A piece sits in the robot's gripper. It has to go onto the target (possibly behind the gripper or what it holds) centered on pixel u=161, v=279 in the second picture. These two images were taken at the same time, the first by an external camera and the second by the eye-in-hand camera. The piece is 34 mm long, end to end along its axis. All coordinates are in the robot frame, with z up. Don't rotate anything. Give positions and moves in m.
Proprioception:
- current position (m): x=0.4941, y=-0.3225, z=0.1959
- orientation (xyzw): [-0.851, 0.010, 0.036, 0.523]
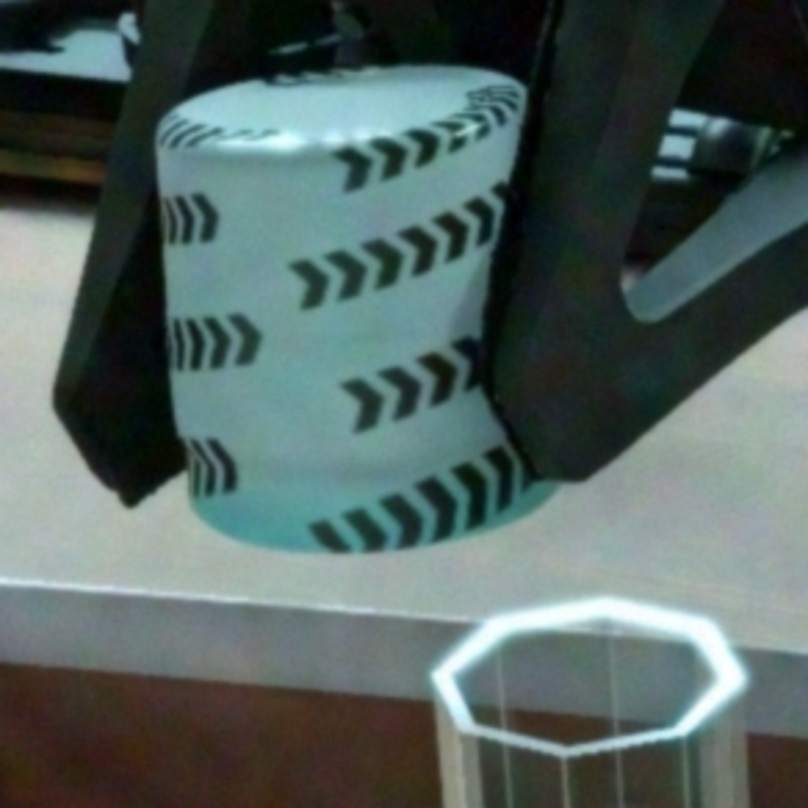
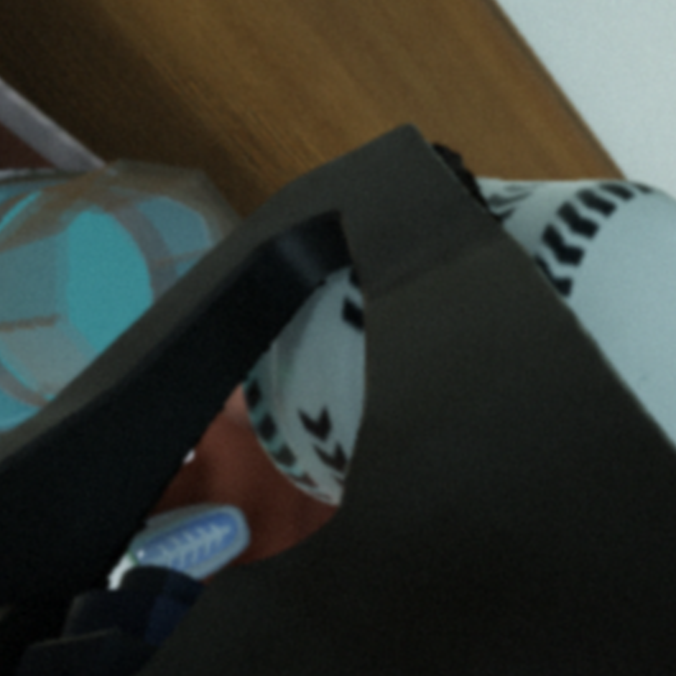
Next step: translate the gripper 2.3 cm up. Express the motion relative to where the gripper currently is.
x=0.0000, y=0.0000, z=0.0230
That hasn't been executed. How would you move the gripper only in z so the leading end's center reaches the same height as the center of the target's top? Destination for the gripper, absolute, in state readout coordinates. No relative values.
x=0.4941, y=-0.3225, z=0.1794
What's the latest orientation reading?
[-0.851, 0.010, 0.036, 0.523]
